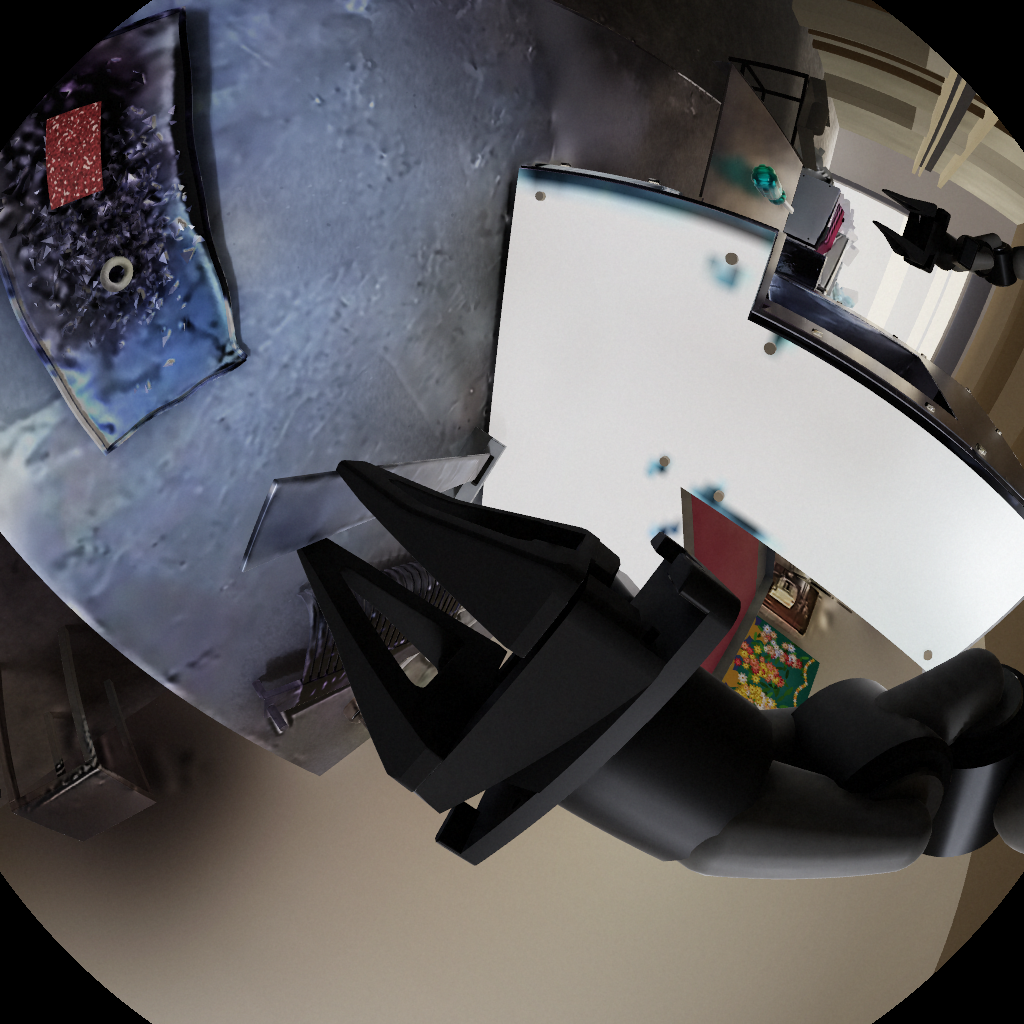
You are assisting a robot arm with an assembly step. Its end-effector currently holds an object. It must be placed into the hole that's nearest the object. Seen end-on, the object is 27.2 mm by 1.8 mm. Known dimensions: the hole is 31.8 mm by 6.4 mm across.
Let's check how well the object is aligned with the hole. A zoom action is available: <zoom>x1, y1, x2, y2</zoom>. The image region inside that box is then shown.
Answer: <zoom>410, 410, 510, 510</zoom>
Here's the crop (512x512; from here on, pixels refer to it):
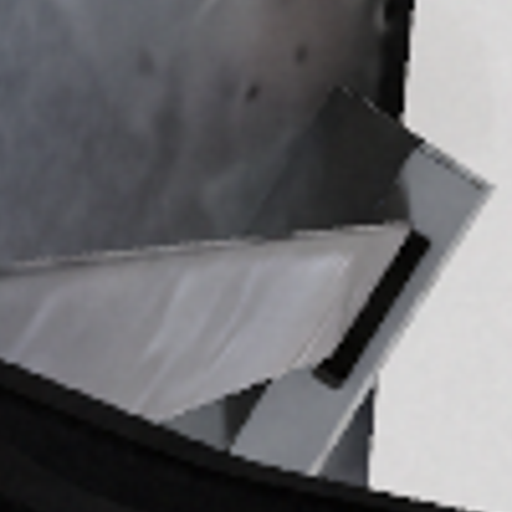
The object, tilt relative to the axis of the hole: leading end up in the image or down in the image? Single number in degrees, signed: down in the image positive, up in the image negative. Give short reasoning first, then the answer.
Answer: Leading end at [368, 289]
50 mm back along its center line: [308, 304]
If it were straight, that would be at [329, 308]
The difference has a component of 4.0 px up in the image
At about 6.51 px/mm, that's 4.0 / 6.51 = 0.6 mm
Its back end leans asin(0.6 / 50) = 1° that way, so its leading end points down in the image
Final answer: 1
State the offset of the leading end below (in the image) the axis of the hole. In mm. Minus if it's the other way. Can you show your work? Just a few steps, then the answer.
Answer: Leading end at [368, 289], hole at [369, 307]
Gap along the axis ≈ 0.6 mm
Pushed straight in, it lands at [368, 288]
Its miss has a component of 18.8 px up in the image
Scale that way ≈ 5.67 px/mm
Offset = 18.8 / 5.67 = 3.3 mm
Final answer: -3.3
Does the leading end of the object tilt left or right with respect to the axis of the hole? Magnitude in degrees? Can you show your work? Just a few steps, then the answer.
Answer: Leading end at [368, 289]
50 mm back along its center line: [308, 304]
If it were straight, that would be at [329, 308]
The difference has a component of 20.8 px left
At about 6.46 px/mm, that's 20.8 / 6.46 = 3.2 mm
Its back end leans asin(3.2 / 50) = 4° that way, so its leading end points right
Final answer: Right, 4 deg
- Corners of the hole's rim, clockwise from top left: [402, 221], [433, 240], [338, 393], [307, 373]
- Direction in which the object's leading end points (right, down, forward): [0.11, -0.15, 0.98]
